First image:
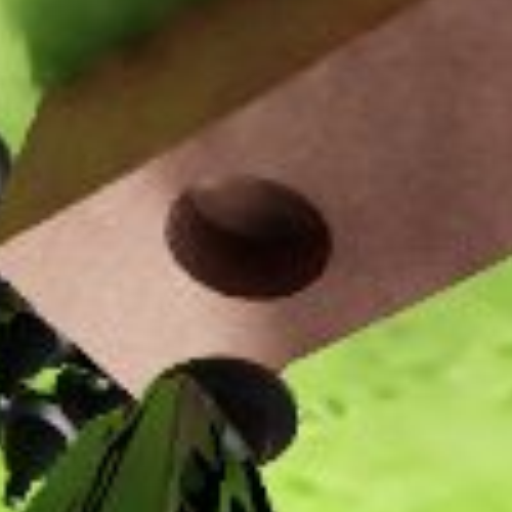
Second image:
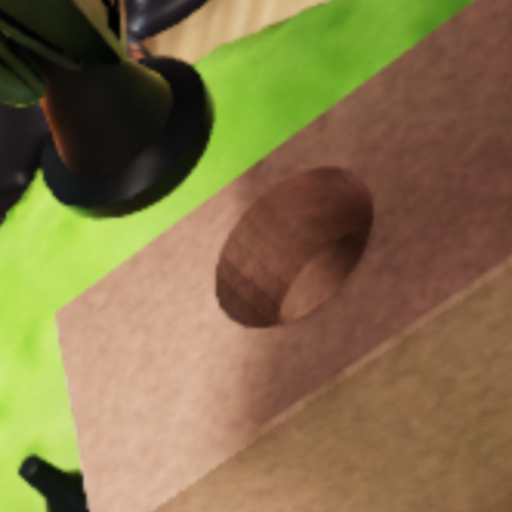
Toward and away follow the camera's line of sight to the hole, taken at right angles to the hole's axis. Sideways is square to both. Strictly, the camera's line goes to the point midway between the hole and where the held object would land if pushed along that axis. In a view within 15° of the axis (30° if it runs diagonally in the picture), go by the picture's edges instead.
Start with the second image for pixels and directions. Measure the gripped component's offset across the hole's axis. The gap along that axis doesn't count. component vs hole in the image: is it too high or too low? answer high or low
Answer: low

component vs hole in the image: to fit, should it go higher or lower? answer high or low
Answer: high

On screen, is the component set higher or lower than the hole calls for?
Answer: lower

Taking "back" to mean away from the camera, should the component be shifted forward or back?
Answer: back

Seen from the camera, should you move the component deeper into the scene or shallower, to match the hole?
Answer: Deeper

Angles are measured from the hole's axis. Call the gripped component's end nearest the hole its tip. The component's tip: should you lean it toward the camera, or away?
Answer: toward

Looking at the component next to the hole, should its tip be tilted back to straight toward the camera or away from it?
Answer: Its tip should be tilted back toward the camera.

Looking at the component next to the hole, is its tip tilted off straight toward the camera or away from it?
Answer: Its tip is tilted off away from the camera.

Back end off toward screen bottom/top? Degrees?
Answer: Toward screen top, 6°
